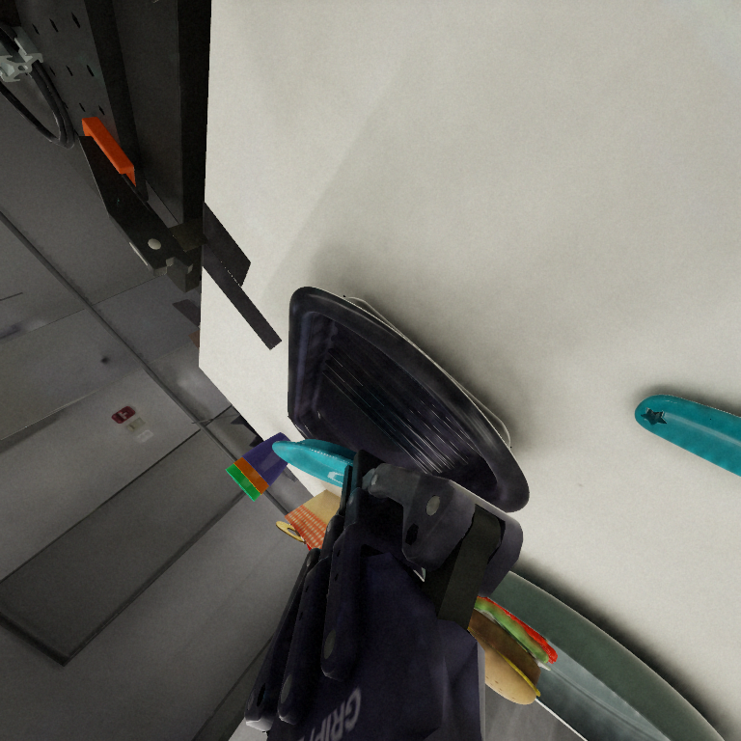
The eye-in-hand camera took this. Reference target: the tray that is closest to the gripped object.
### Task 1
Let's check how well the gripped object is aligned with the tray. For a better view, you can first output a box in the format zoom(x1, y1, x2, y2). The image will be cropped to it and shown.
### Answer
zoom(270, 240, 650, 620)
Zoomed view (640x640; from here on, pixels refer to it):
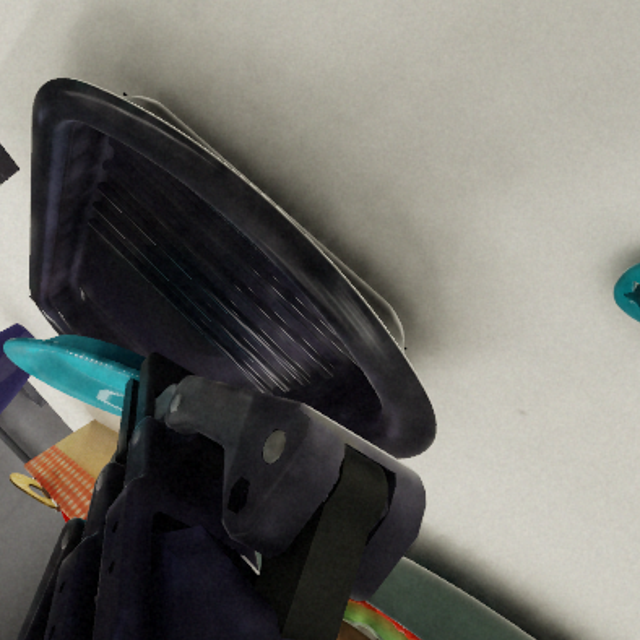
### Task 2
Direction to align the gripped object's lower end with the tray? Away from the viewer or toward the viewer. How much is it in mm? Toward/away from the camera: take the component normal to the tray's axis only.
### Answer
Can't tell exactly from this view: somewhere between 9.0 mm toward and 2.0 mm away. A closer look or another angle would help.
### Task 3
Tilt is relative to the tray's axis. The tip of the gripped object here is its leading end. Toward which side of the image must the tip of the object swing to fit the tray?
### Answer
Right
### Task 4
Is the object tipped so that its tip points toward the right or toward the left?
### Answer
Its tip points toward the left.
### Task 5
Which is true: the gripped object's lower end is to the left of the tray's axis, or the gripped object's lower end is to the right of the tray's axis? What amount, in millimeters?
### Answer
0.8 mm right
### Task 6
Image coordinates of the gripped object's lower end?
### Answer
(120, 368)
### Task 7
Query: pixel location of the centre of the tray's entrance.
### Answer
(142, 342)
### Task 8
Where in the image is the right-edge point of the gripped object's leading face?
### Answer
(189, 398)
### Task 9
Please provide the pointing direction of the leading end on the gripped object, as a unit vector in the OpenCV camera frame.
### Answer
[0.32, -0.79, 0.52]
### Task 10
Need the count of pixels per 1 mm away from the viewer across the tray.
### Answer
0.7
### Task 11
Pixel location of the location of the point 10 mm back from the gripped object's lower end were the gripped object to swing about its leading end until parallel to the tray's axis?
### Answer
(104, 385)
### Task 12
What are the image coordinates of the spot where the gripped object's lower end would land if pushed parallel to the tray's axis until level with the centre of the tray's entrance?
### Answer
(143, 344)
